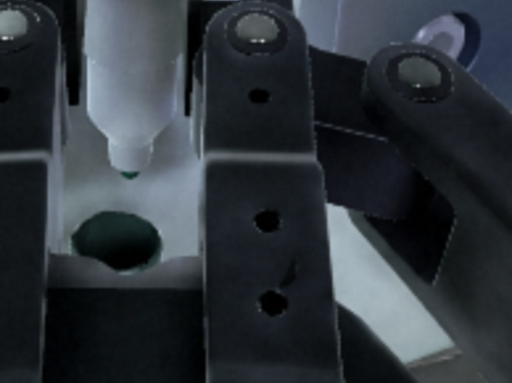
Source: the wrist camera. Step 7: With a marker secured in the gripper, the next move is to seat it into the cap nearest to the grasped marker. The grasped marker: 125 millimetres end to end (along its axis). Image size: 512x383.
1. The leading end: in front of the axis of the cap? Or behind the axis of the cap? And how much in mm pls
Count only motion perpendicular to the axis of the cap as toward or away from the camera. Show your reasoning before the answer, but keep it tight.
Leading end at x=129, y=175, cap at x=116, y=241
Gap along the axis ≈ 16.8 mm
Pushed straight in, it lands at x=128, y=250
Its miss has a component of 9.0 px toward the viewer
Scale that way ≈ 3.78 px/mm
Offset = 9.0 / 3.78 = 2.4 mm
So: In front, 2.4 mm
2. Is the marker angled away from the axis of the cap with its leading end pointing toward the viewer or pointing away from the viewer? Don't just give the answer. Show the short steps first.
If it were straight, the marker would be seen about 52° from end-on
It's seen about 46° from end-on
Its back end leans 52 - 46 = 6° toward the viewer, so its leading end points away from the viewer
So: Away
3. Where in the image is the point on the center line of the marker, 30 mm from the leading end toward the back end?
x=133, y=40
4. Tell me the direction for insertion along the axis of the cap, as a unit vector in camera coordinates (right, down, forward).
[-0.03, 0.90, 0.43]
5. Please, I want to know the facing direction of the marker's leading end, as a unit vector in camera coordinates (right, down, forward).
[-0.04, 0.85, 0.52]
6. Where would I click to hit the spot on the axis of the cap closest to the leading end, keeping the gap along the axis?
x=117, y=167
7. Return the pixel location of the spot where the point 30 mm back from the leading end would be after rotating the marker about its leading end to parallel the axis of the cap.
x=132, y=29
